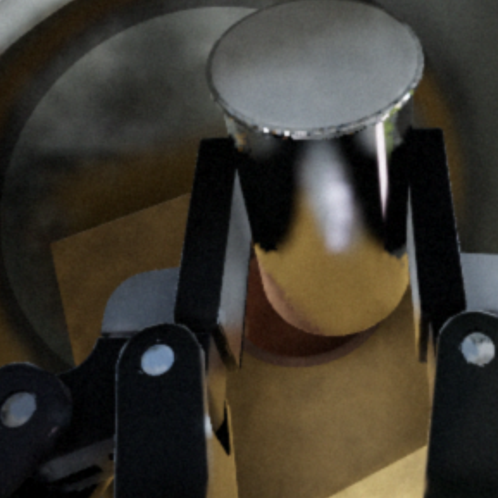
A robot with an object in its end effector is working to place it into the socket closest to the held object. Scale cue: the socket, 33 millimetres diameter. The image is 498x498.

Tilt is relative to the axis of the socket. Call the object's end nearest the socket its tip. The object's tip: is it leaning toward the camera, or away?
away
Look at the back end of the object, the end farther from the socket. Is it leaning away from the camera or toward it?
Toward it
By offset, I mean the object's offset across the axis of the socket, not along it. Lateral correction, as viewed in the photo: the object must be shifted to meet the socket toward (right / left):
Left
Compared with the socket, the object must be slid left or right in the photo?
Left
